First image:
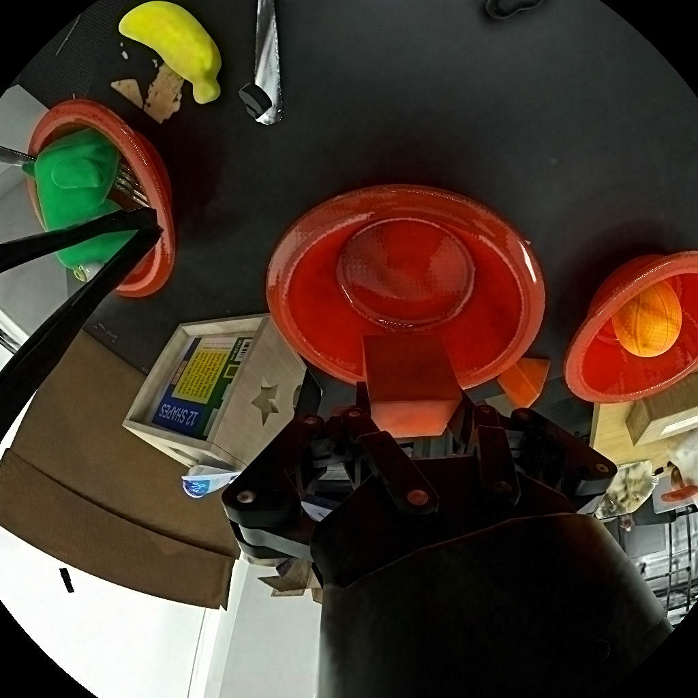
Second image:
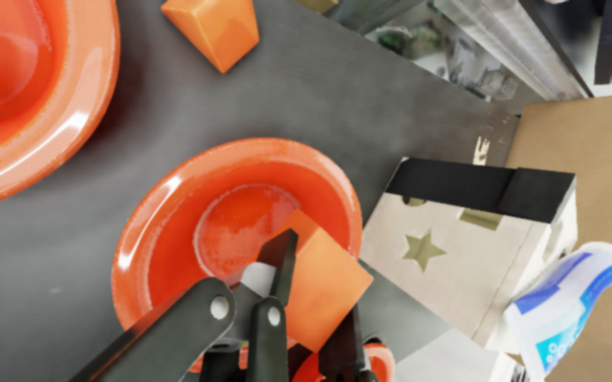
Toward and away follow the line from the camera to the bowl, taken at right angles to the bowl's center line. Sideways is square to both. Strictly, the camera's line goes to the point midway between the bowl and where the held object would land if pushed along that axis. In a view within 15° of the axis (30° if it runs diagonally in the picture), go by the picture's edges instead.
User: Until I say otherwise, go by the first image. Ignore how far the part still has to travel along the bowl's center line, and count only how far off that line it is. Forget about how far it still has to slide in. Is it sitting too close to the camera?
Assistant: No
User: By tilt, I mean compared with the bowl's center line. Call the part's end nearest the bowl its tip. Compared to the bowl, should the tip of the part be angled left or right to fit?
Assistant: Right.
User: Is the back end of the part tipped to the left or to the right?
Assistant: right
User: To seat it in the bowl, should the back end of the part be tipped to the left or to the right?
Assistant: left
